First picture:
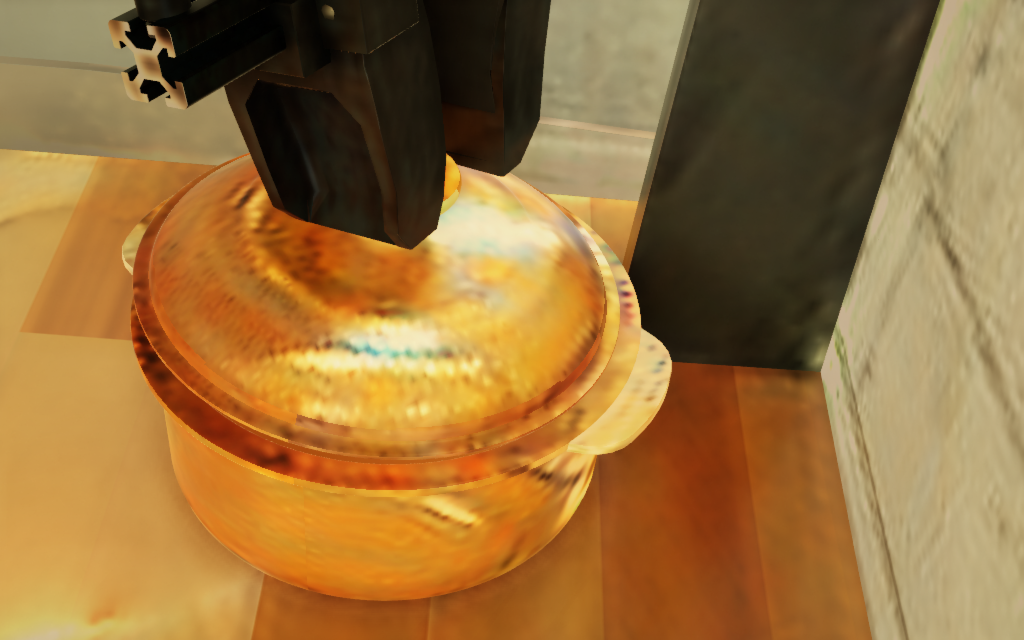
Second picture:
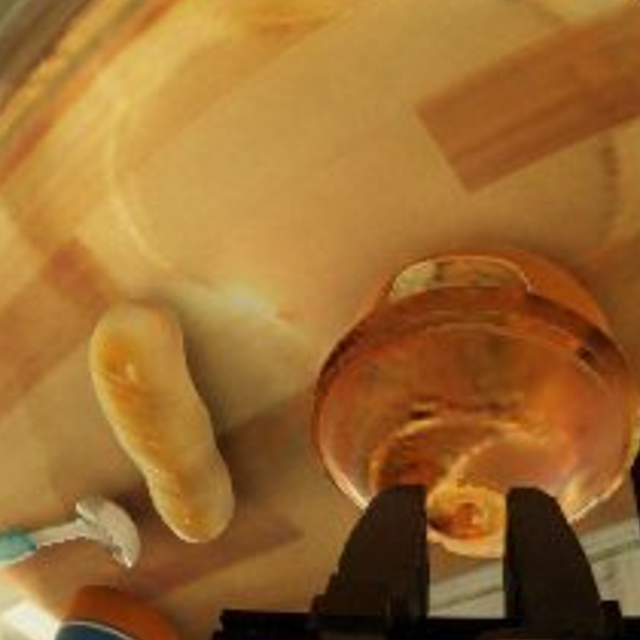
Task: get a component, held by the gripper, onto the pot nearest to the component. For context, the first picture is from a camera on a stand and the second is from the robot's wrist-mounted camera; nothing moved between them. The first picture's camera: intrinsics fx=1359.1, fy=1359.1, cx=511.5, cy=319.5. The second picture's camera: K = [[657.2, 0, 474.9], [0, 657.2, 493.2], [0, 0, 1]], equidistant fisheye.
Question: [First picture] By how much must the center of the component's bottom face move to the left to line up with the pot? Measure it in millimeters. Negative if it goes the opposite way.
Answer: -1.4

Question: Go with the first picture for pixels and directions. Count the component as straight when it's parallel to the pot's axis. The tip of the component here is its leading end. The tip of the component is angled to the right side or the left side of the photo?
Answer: It is angled to the left side.

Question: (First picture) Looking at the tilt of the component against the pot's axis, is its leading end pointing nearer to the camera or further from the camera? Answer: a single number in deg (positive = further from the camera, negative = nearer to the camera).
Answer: 1

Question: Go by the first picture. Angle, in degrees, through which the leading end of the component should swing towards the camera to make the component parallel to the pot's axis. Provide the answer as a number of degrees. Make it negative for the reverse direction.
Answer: 1

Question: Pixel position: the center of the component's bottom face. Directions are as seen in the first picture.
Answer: (382, 280)

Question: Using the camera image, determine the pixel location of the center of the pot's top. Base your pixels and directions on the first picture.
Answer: (389, 300)

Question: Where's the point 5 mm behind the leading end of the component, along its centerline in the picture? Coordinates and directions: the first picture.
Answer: (385, 258)

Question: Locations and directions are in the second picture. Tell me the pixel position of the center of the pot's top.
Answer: (476, 435)

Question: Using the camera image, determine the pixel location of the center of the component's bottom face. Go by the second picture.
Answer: (470, 444)

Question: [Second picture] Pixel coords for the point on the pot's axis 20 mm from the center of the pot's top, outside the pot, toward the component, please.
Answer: (473, 487)

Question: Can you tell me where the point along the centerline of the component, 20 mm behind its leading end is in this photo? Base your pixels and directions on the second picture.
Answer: (469, 503)

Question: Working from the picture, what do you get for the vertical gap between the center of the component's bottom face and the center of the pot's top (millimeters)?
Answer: 4.9 mm

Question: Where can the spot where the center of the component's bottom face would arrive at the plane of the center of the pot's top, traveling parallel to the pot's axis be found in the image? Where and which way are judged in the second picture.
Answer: (471, 432)

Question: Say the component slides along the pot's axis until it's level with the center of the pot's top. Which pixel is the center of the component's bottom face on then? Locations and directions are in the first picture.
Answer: (382, 302)
